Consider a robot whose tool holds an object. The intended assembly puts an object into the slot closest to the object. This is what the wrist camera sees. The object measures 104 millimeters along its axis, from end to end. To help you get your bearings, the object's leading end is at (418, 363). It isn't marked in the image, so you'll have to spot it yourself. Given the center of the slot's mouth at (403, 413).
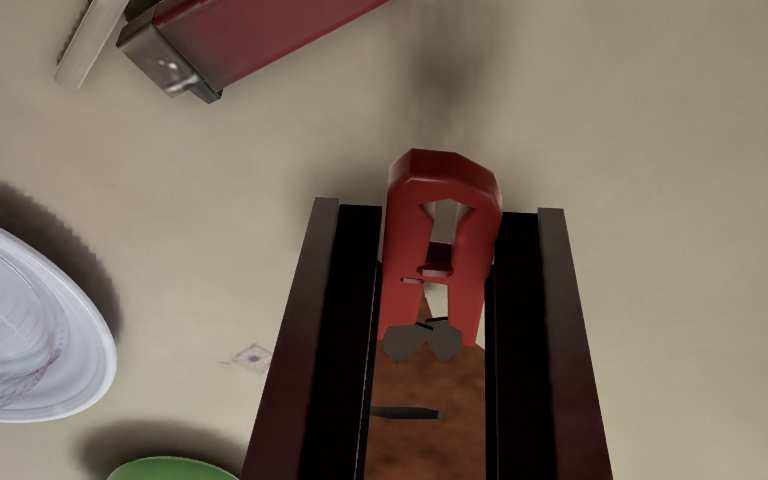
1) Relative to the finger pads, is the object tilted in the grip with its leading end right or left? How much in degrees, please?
Left, 2 degrees

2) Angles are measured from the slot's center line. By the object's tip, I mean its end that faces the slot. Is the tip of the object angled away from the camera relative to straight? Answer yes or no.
yes

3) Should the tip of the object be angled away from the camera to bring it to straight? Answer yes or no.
no

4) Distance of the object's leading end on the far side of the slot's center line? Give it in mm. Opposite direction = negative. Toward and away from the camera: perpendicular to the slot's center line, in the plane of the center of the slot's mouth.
5

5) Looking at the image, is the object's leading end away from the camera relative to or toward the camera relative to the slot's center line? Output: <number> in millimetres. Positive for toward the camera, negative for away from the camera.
-5
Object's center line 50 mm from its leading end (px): (430, 299)
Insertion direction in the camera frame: [-0.06, 0.68, 0.73]
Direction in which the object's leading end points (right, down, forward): [-0.01, 0.42, 0.91]
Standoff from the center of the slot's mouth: 18 mm
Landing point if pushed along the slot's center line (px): (413, 397)
